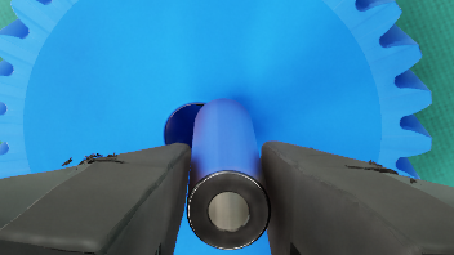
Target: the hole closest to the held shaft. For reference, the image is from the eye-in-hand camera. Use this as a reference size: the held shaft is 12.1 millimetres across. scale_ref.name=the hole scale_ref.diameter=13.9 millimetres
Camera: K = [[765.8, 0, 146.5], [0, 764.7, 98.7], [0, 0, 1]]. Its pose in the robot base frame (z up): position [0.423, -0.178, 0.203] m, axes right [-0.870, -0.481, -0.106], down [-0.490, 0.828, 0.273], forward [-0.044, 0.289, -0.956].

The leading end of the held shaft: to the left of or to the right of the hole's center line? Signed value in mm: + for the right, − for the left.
+5
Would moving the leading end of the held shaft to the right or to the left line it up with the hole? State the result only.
Left
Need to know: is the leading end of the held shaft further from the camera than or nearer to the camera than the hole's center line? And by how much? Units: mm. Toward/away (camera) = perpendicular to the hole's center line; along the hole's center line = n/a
Nearer, 3 mm
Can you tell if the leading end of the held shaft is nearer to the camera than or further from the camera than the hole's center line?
Nearer
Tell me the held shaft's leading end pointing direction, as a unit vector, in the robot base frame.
[-0.02, 0.08, -1.00]
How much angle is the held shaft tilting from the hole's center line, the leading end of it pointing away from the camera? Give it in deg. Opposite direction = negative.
+5
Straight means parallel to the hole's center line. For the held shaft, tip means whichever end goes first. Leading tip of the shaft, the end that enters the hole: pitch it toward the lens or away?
Toward the lens
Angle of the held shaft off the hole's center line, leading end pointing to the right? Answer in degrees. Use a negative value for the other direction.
-1
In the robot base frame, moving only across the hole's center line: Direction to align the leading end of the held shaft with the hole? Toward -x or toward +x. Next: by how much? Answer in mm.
+x, 3 mm
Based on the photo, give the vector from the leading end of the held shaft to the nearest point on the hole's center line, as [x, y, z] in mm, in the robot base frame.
[3.2, 5.1, 0.0]
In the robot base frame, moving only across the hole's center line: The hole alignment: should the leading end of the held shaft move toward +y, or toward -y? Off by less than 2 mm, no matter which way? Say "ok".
+y
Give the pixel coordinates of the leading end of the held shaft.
[223, 126]
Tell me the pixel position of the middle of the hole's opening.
[197, 135]
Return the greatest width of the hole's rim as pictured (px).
65 px
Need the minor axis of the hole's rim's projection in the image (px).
61 px
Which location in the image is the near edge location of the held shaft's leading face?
[225, 97]
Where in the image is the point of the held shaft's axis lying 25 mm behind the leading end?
[225, 158]
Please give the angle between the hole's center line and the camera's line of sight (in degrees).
19 degrees
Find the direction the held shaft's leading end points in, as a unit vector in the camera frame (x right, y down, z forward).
[0.08, -0.19, 0.98]
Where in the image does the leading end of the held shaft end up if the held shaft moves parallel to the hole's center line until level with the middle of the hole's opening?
[223, 123]
